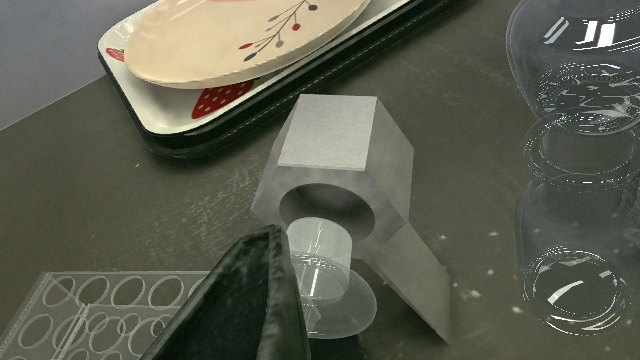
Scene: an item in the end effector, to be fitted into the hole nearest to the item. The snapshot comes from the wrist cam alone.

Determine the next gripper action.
Shift the item 10 mm toward the viewer. Then slide it straight in.

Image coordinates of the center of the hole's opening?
(326, 216)

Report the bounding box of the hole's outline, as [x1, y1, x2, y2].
[279, 183, 375, 245]

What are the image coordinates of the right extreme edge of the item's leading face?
(352, 246)

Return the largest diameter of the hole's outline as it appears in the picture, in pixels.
97 px

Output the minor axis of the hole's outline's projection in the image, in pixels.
60 px

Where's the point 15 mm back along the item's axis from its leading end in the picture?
(308, 281)

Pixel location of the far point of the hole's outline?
(320, 243)

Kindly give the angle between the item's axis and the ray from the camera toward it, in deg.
54 degrees

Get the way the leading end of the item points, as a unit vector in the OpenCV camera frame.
[0.19, -0.71, 0.68]

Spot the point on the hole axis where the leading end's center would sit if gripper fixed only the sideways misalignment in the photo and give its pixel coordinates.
(326, 219)

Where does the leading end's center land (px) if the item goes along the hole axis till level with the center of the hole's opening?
(319, 236)

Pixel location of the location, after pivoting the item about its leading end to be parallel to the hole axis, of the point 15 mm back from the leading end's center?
(309, 281)

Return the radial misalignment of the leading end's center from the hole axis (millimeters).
10 mm
